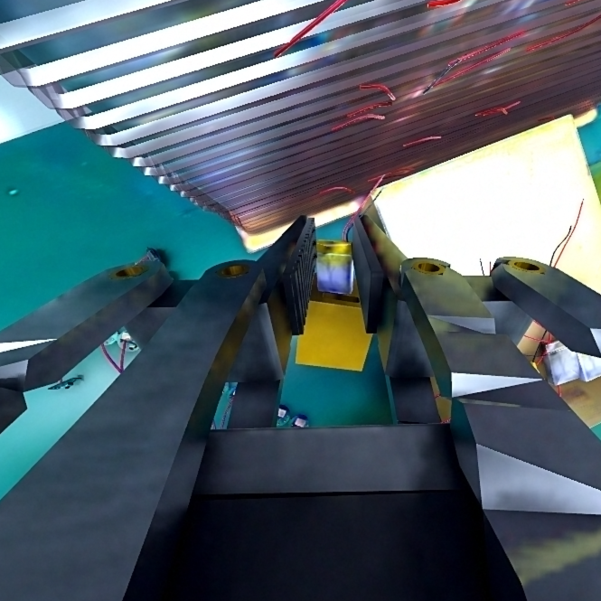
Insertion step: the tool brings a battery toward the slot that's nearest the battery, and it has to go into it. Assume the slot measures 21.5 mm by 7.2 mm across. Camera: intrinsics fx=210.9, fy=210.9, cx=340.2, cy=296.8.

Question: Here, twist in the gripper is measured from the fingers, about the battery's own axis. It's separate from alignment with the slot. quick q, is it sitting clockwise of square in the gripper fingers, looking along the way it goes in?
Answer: yes

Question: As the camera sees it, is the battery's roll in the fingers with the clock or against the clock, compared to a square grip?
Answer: with the clock

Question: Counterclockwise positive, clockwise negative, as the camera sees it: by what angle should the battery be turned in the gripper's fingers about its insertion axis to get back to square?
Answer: 15°

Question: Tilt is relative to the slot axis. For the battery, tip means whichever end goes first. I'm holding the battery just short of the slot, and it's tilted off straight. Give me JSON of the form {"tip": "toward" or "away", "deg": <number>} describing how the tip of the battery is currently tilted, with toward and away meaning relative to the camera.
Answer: {"tip": "away", "deg": 2}

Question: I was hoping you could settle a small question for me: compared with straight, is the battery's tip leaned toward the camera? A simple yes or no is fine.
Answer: No

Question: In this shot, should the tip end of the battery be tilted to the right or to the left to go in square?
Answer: It should be tilted to the left.

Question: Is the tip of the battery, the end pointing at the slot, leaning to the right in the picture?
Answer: Yes

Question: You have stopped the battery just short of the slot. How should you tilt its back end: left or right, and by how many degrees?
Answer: Right, 10°

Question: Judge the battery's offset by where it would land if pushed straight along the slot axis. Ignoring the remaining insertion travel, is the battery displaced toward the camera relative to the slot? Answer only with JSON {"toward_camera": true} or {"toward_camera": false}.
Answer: {"toward_camera": false}

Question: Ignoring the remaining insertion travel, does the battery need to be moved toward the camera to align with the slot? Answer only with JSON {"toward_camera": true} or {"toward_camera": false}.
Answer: {"toward_camera": true}

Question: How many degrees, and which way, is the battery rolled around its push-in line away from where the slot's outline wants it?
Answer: 14° clockwise.

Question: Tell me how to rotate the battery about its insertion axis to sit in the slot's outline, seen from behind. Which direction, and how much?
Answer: Counterclockwise, 14 degrees

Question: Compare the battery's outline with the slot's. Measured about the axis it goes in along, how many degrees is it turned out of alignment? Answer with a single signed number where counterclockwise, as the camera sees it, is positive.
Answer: -14 degrees

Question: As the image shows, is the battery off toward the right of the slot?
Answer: No
